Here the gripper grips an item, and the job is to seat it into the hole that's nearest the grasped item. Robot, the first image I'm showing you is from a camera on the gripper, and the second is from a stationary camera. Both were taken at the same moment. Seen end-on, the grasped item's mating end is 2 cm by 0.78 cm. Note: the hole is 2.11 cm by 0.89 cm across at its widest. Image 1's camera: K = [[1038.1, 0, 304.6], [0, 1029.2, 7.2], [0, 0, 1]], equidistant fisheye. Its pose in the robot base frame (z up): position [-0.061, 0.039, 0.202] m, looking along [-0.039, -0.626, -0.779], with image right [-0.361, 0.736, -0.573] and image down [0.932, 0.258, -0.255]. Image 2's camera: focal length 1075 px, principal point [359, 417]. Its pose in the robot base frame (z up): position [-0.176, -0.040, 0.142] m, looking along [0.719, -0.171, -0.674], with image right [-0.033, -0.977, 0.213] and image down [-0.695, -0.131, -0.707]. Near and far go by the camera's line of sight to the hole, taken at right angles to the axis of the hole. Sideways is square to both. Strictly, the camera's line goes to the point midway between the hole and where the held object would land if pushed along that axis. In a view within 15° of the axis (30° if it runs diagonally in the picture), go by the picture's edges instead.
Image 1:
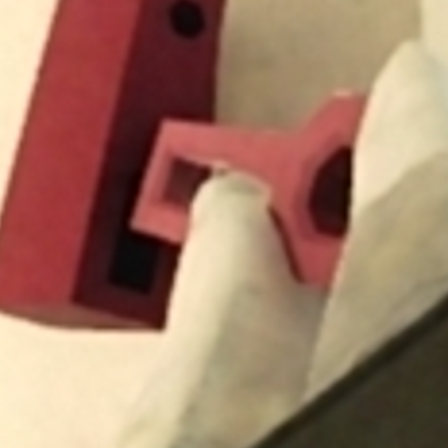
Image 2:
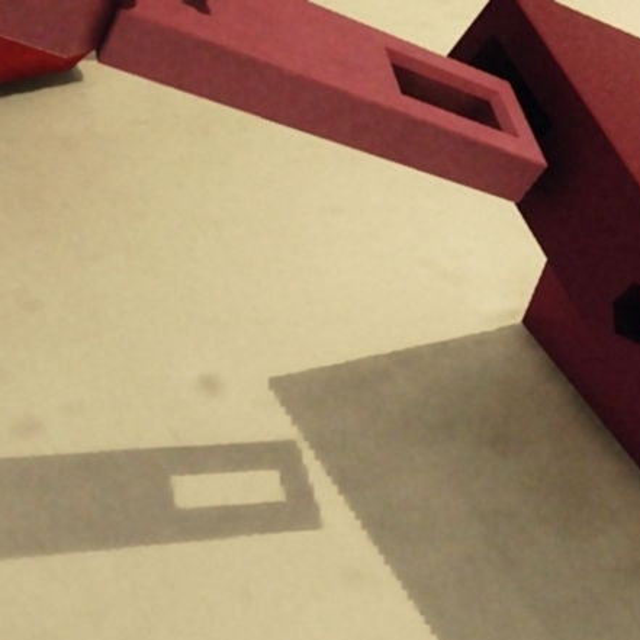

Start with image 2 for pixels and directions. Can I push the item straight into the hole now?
No. Swing the item's tail end 4° toward the bottom of the picture and 13° to the near side, pivoting on its leading end. Shift the item 6 mm toward the top of the picture and 8 mm to the far side. Then guide it straight in.
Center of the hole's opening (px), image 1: [140, 233]
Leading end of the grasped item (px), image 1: [164, 179]
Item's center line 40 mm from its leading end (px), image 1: [302, 206]
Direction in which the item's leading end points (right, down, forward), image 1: [-0.61, 0.04, 0.79]
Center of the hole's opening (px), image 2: [504, 99]
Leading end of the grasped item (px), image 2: [513, 142]
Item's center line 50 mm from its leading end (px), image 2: [208, 28]
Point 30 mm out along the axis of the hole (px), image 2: [361, 53]
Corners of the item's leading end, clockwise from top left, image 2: [509, 81], [549, 166], [517, 205], [481, 120]
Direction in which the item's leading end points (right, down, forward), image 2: [0.85, 0.16, 0.51]
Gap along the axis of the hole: 4 mm
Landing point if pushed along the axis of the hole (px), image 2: [529, 146]
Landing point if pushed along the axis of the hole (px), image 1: [154, 182]
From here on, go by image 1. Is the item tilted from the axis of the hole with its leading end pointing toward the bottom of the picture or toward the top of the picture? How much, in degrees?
Up, 13°
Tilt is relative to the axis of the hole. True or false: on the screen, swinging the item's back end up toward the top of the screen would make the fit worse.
False
